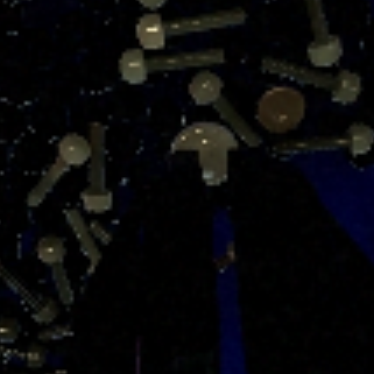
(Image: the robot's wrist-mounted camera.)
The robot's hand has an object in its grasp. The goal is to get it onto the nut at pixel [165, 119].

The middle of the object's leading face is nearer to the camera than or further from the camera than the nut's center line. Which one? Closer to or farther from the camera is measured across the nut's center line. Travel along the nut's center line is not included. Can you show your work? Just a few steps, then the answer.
Leading end at (203, 152), nut at (165, 119)
Gap along the axis ≈ 25.7 mm
Pushed straight on, it lands at (193, 96)
Its miss has a component of 19.3 px nearer to the camera
Scale that way ≈ 4.53 px/mm
Offset = 19.3 / 4.53 = 4.3 mm
So: Nearer
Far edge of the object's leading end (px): (206, 181)
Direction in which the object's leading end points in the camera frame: [-0.02, -0.59, 0.81]
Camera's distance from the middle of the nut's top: 13.7 cm
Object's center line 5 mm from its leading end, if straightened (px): (206, 166)
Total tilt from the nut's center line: 2°
